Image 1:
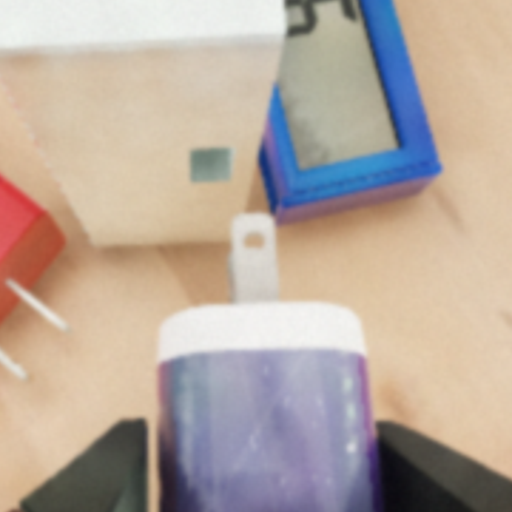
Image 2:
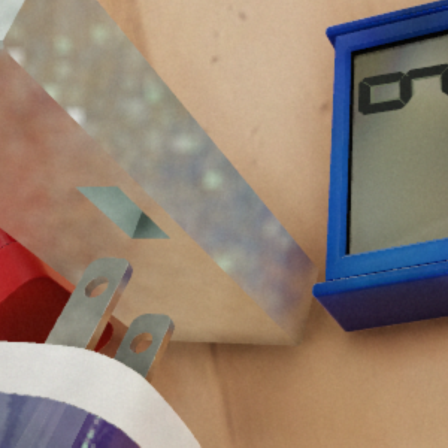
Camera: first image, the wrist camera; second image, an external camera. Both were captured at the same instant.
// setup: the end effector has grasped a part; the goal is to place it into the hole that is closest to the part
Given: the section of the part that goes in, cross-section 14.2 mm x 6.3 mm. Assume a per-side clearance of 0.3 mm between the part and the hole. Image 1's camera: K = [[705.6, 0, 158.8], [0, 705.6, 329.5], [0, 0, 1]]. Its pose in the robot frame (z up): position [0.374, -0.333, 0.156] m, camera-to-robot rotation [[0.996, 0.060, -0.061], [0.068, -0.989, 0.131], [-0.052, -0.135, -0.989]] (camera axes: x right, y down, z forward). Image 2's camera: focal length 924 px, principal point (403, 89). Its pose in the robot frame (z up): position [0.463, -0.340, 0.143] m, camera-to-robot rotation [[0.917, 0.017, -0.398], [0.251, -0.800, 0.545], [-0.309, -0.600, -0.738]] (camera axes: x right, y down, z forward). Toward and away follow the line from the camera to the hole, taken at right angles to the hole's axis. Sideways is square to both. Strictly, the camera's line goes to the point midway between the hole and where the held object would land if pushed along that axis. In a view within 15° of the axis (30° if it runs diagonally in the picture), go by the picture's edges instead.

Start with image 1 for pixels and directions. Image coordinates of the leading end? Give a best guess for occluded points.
(248, 232)
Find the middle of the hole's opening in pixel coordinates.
(211, 166)
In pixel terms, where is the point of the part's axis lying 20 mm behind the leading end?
(255, 353)
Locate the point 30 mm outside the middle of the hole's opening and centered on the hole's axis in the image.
(218, 352)
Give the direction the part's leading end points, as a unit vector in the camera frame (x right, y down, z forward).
[-0.01, -0.95, 0.30]
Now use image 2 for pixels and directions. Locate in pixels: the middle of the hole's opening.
(124, 213)
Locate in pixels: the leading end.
(137, 288)
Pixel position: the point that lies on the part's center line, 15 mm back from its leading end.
(86, 390)
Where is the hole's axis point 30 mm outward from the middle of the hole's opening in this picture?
(42, 426)
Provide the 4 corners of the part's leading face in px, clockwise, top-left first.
(93, 256), (132, 256), (178, 319), (141, 318)
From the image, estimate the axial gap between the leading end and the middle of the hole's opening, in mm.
11
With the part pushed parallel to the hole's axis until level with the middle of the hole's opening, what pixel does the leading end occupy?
(162, 217)
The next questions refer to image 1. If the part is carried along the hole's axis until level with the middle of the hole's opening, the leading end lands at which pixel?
(245, 167)
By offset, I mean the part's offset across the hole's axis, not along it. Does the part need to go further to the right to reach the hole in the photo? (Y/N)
N
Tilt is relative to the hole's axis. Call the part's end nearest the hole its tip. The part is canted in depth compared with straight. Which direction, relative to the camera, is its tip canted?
Away from the camera
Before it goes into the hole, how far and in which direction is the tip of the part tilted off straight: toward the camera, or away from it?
10° away from the camera
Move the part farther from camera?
No
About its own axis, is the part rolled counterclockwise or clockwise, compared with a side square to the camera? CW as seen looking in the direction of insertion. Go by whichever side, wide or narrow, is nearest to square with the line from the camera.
Clockwise
